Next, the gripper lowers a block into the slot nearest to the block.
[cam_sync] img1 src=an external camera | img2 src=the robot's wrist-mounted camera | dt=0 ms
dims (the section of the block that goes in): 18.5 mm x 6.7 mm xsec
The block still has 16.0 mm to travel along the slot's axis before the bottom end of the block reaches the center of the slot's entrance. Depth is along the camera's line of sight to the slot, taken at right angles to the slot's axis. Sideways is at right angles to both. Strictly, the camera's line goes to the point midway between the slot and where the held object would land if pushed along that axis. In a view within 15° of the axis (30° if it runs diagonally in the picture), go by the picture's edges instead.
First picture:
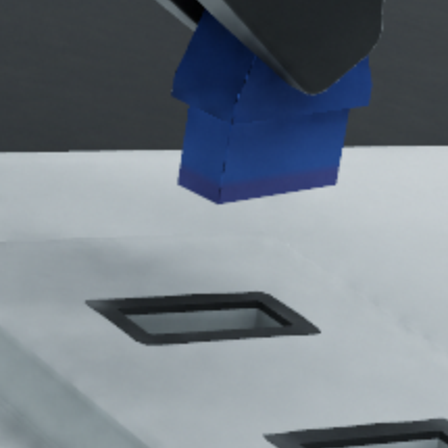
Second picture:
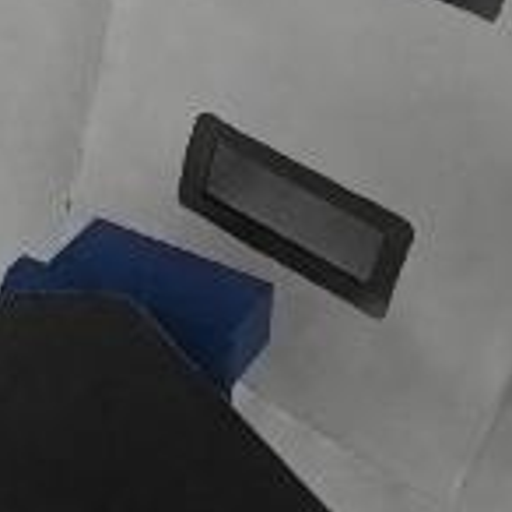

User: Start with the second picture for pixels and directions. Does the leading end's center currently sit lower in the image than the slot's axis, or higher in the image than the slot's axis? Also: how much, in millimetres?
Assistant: Higher, 2.9 mm
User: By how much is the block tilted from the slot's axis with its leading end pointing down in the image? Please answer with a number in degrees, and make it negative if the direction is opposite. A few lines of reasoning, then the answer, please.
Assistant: Leading end at (181, 277)
10 mm back along its center line: (123, 340)
If it were straight, that would be at (120, 337)
The difference has a component of 3.9 px down in the image
At about 11.71 px/mm, that's 3.9 / 11.71 = 0.3 mm
Its rear end leans asin(0.3 / 10) = 2° that way, so its leading end points up in the image
So: -2
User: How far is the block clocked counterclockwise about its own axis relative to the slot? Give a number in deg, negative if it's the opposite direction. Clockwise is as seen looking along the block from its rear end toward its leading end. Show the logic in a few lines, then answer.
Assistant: Across its leading end, its midline runs from (96, 244) to (271, 313)
Matched to the slot, that would run from (97, 230) to (269, 327)
So it's rolled about 11° counterclockwise
So: 11
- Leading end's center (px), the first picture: (257, 184)
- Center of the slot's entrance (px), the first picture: (205, 317)
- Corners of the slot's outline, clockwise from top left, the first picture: (114, 308), (258, 300), (295, 326), (149, 334)
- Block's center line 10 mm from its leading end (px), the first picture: (272, 98)
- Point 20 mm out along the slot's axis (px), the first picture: (239, 148)
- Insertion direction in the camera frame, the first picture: [-0.20, 0.92, 0.33]
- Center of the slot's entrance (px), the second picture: (289, 214)
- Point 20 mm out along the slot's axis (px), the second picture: (182, 323)
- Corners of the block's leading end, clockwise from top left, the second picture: (96, 215), (274, 283), (269, 342), (96, 272)
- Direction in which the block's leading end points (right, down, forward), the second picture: [0.51, -0.45, 0.73]
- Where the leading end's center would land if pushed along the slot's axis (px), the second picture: (266, 194)
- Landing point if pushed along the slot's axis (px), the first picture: (230, 318)
